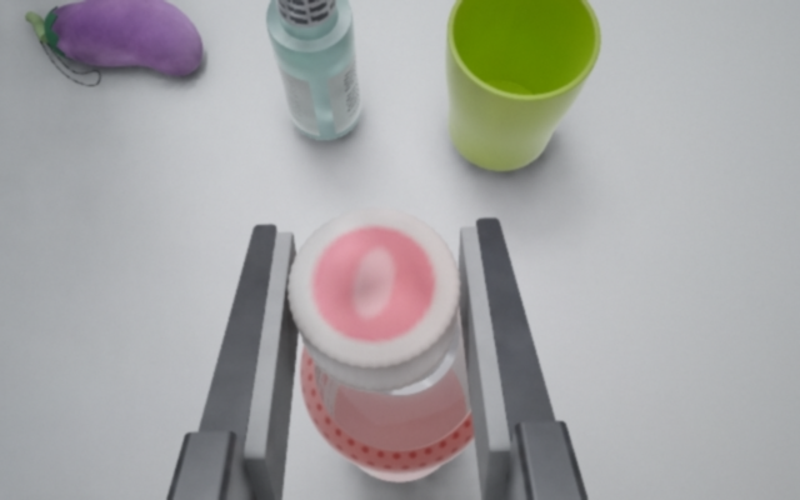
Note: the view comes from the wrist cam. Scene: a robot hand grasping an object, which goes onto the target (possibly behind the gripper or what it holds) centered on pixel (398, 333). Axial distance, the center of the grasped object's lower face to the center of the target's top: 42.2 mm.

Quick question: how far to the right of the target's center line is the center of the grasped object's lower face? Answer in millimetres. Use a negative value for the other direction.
-4.1

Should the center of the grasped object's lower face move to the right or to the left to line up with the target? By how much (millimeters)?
4.1 mm right

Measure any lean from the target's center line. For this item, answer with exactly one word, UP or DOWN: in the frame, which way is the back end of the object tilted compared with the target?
UP

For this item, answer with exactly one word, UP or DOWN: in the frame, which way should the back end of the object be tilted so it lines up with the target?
DOWN

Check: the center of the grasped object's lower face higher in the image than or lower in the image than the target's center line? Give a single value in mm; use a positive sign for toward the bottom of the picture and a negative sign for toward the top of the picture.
5.5

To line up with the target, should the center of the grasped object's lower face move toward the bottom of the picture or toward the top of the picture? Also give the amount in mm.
5.5 mm up

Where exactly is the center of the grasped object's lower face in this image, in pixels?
(378, 314)

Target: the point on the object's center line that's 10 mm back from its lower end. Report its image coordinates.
(376, 297)

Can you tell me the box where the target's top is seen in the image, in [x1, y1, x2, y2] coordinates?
[337, 275, 459, 394]

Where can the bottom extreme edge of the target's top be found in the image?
(398, 395)

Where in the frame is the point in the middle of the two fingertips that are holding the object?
(378, 260)

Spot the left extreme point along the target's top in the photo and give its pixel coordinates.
(337, 333)

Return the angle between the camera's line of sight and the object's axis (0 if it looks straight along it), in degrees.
18

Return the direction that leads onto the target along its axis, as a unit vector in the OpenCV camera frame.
[-0.01, 0.32, 0.95]

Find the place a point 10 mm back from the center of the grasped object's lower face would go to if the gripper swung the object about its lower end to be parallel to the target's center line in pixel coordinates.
(376, 301)

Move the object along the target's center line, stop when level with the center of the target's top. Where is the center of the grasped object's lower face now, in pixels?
(382, 355)

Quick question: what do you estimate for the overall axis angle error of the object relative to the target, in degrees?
4
